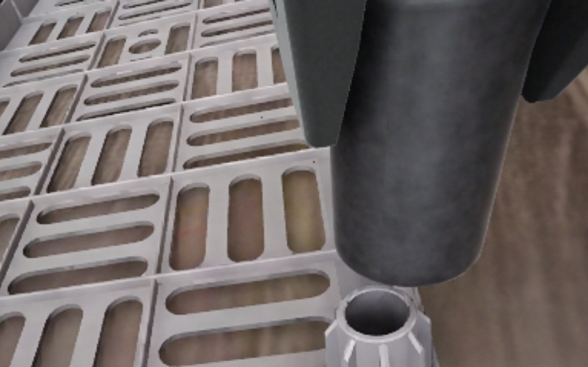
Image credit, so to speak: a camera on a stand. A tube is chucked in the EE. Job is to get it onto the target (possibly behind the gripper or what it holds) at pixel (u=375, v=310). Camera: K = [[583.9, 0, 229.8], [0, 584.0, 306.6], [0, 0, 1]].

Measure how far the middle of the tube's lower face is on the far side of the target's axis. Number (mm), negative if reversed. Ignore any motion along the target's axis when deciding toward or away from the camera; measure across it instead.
-0.1
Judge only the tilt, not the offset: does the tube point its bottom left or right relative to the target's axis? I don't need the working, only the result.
Left
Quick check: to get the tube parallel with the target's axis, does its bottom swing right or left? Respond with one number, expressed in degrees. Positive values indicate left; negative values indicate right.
-4
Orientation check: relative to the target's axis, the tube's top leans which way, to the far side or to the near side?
Far side
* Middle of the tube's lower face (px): (405, 247)
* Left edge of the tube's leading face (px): (334, 246)
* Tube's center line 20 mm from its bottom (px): (416, 128)
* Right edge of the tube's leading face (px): (480, 248)
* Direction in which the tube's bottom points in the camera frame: [0.12, 0.76, 0.64]
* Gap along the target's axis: 15.0 mm
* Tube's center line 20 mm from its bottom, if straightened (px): (407, 135)
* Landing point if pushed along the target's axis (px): (404, 311)
